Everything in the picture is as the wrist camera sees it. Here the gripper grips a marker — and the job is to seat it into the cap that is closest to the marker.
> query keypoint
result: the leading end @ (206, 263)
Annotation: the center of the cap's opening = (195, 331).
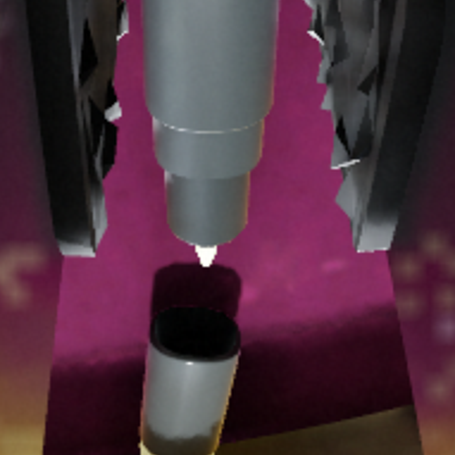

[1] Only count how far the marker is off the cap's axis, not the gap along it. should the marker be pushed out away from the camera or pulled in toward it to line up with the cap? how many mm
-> pushed out away from the camera, 6.8 mm
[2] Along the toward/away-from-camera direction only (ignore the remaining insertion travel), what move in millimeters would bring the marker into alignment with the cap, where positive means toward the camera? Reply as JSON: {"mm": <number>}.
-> {"mm": -6.8}
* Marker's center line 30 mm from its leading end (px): (208, 89)
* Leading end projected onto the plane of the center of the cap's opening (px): (190, 359)
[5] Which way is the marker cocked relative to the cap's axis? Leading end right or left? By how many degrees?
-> Right, 5°
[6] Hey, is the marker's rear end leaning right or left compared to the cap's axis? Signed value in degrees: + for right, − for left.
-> -5
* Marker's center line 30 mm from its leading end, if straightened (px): (237, 58)
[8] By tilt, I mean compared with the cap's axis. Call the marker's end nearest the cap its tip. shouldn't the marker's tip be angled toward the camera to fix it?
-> yes
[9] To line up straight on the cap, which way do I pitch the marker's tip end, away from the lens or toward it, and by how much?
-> Toward the lens, 15°
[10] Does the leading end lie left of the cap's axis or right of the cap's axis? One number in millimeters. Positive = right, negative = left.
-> -0.1
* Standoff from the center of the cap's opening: 17.4 mm
